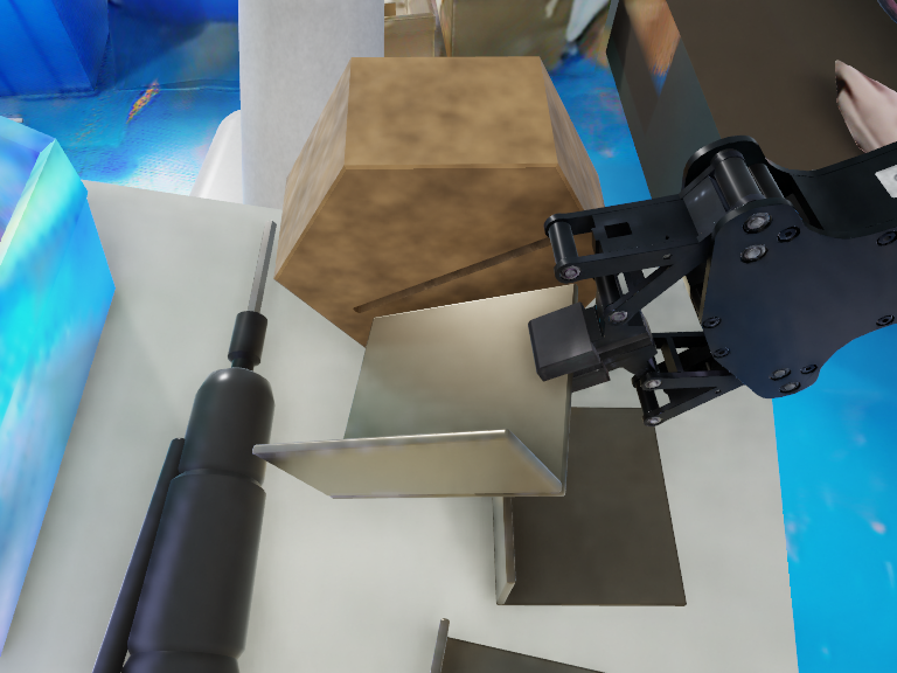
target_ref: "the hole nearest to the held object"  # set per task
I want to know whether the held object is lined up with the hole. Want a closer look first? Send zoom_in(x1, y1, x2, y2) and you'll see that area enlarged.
zoom_in(210, 130, 650, 570)
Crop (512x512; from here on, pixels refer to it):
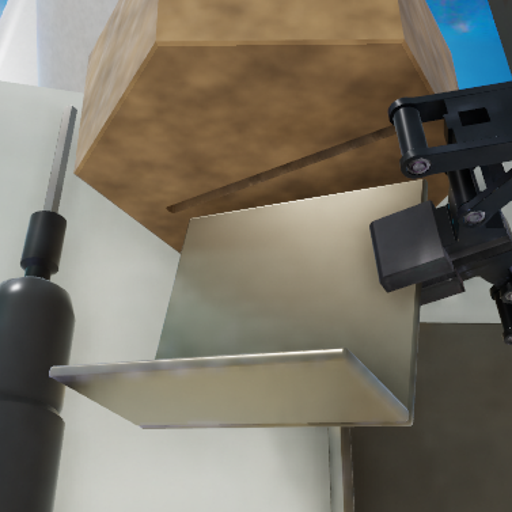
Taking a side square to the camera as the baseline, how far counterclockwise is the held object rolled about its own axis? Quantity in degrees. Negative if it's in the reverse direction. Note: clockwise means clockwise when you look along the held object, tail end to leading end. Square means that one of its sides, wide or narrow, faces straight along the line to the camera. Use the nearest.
+32
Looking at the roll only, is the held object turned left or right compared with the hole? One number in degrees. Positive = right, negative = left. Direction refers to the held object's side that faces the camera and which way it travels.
+1
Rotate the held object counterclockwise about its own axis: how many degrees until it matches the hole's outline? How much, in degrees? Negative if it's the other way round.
+1
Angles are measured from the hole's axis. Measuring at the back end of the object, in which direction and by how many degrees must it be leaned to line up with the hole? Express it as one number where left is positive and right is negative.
-11°
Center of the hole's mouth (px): [276, 172]
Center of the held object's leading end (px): [299, 201]
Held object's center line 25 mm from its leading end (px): [287, 273]
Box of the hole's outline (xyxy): [164, 123, 403, 214]
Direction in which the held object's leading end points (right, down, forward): [0.15, -0.85, 0.50]
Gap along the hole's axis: 11 mm
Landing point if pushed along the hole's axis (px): [297, 171]
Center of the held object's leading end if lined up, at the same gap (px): [277, 201]
